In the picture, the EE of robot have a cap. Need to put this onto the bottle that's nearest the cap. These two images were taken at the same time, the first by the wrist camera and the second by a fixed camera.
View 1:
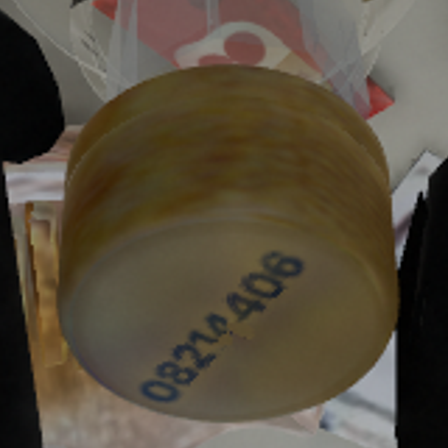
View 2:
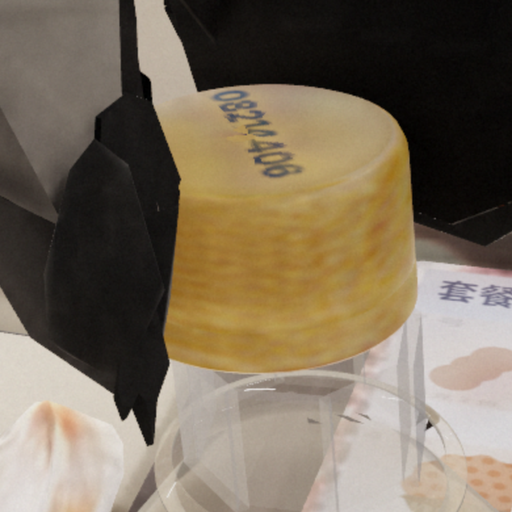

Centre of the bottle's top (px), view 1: (238,131)
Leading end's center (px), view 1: (228,185)
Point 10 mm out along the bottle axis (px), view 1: (243,208)
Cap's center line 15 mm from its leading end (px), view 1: (229,310)
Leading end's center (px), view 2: (261,294)
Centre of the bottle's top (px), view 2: (295,330)
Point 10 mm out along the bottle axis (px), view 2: (289,240)
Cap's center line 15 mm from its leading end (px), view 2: (250,155)
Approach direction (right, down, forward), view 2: [0.16, 0.91, 0.39]
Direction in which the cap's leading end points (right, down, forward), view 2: [0.15, 0.93, 0.35]
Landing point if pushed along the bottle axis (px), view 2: (262,307)
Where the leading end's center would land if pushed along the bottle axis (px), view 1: (227,174)

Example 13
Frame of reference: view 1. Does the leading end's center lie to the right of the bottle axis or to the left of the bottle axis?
Left

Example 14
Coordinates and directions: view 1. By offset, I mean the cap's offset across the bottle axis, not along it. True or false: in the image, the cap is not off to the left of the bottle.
False

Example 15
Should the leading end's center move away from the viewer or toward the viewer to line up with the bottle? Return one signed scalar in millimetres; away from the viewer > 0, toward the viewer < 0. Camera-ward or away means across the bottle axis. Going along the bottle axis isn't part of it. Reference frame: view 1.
-5.1

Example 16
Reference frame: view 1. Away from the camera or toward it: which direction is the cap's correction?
Toward the camera.

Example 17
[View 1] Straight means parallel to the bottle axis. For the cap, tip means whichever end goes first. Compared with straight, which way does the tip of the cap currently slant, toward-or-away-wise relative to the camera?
Toward the camera

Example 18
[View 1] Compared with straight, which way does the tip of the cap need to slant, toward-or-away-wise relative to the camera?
Away from the camera

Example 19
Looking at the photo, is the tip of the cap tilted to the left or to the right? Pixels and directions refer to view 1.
To the right.

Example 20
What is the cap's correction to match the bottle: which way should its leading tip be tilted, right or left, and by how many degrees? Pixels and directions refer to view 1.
Left, 2 degrees
